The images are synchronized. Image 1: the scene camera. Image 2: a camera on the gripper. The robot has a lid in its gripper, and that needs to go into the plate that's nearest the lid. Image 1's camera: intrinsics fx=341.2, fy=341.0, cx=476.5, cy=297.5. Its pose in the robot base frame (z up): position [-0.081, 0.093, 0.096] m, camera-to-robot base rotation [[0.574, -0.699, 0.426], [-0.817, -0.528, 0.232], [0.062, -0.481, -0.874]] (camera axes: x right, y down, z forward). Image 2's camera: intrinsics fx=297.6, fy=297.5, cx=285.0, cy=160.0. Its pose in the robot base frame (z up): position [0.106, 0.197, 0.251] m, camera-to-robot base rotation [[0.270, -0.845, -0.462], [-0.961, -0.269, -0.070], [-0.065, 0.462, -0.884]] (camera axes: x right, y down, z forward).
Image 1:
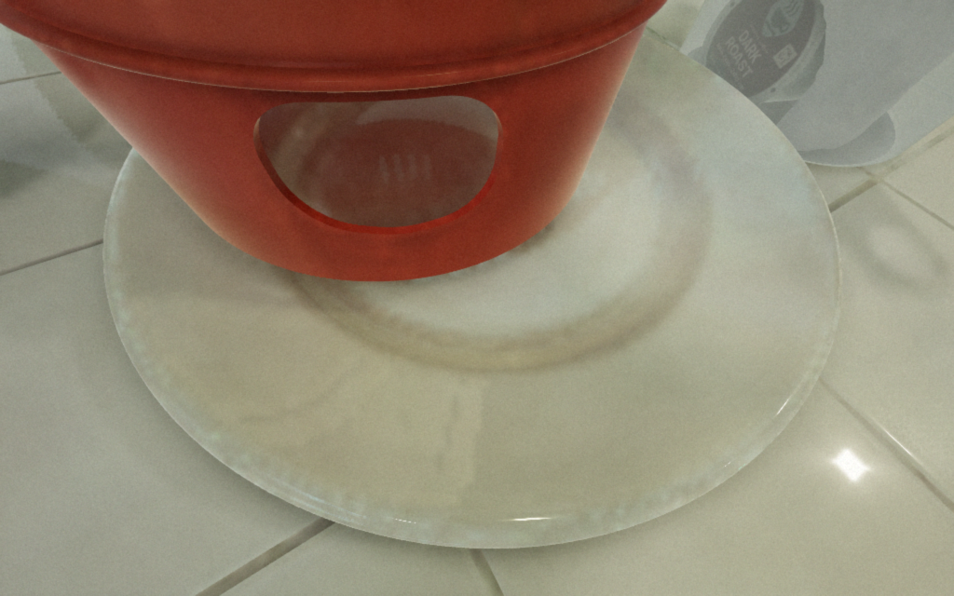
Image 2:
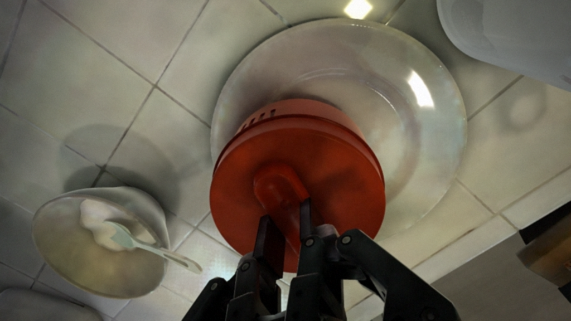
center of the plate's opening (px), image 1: (488, 144)
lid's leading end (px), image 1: (394, 117)
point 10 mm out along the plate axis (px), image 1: (491, 115)
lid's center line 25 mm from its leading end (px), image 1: (379, 19)
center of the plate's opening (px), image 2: (332, 158)
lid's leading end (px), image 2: (298, 167)
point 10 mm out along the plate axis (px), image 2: (333, 164)
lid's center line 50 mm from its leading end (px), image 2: (296, 201)
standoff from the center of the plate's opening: 5.3 mm
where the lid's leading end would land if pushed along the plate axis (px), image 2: (298, 164)
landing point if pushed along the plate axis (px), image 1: (397, 132)
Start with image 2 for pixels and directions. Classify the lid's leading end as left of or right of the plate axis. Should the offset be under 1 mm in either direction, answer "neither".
left
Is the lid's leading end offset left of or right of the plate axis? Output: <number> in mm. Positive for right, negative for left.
-29.1
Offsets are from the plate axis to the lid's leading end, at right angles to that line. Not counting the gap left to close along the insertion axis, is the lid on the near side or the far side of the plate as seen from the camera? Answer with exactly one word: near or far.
far
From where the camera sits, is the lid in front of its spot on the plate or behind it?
behind
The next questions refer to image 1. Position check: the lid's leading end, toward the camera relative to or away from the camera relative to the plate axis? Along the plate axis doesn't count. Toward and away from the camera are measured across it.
away
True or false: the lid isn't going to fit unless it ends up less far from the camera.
True
